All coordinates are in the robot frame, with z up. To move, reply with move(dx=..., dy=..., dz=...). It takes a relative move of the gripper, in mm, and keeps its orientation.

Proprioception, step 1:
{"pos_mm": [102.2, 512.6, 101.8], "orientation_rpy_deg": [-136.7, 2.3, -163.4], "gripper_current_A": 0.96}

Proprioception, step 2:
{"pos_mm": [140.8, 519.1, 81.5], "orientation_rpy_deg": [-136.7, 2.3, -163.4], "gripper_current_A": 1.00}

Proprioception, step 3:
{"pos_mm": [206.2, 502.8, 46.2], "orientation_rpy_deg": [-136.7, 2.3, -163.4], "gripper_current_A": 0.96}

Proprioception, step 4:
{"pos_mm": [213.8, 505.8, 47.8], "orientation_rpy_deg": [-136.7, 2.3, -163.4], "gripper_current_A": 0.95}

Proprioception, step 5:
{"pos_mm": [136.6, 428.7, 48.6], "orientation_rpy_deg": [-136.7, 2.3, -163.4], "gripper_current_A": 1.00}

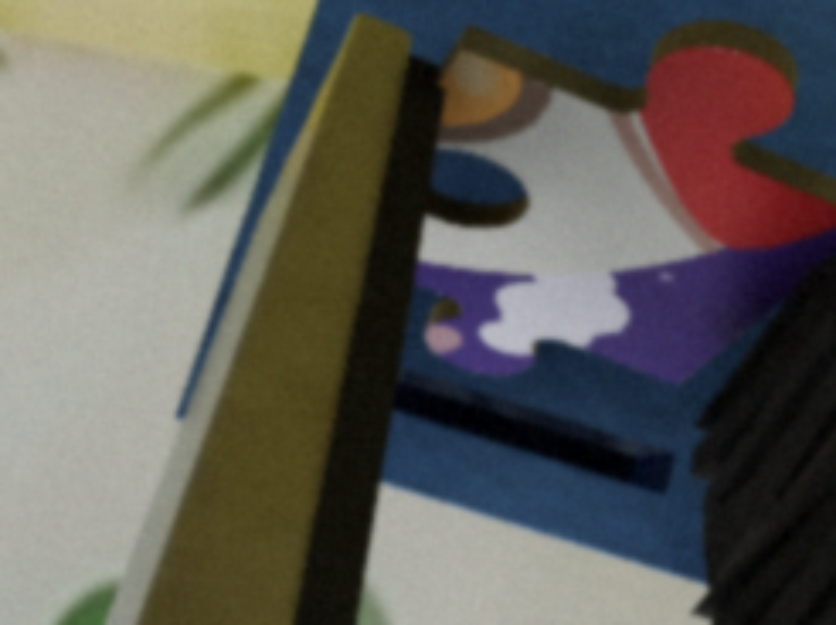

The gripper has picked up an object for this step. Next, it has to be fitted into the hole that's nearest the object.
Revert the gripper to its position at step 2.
move(dx=4.2, dy=90.4, dz=32.9)
